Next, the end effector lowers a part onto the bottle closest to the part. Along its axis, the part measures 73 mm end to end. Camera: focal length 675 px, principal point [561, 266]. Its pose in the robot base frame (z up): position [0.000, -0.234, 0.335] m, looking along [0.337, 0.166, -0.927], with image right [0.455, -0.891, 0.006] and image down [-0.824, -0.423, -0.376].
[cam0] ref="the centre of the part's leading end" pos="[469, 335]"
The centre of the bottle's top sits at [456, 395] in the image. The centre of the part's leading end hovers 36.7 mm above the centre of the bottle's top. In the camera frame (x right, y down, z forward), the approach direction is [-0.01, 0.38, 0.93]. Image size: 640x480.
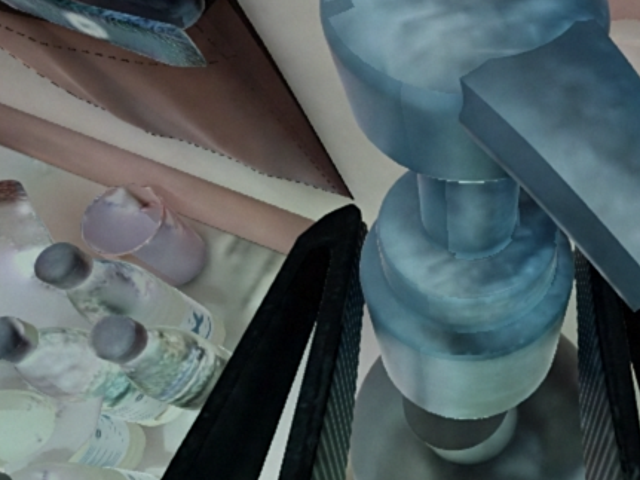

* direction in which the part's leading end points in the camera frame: [-0.12, 0.50, 0.86]
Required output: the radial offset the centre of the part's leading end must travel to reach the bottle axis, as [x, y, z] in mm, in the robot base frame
[-5.8, 5.0, 0.0]
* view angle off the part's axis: 24.0°
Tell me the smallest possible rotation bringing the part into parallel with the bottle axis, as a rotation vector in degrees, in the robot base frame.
[-2, -10, 0]
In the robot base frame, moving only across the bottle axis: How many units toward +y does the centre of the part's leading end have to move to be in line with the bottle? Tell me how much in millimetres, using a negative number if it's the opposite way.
5.0
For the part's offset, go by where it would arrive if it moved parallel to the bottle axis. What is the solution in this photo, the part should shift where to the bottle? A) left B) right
A
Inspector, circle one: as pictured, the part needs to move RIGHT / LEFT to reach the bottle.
Left
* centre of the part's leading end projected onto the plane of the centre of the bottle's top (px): [489, 382]
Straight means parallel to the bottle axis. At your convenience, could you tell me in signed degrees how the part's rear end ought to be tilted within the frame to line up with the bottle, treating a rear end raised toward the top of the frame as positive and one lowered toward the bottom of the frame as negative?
-8.0°
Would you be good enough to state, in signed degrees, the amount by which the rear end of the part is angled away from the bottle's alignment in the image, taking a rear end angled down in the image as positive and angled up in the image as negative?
-8.0°
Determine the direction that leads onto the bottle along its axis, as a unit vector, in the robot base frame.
[0.00, 0.00, -1.00]
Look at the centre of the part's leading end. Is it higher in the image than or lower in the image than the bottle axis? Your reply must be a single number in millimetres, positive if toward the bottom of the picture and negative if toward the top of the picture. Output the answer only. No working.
-2.9
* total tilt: 10.2°
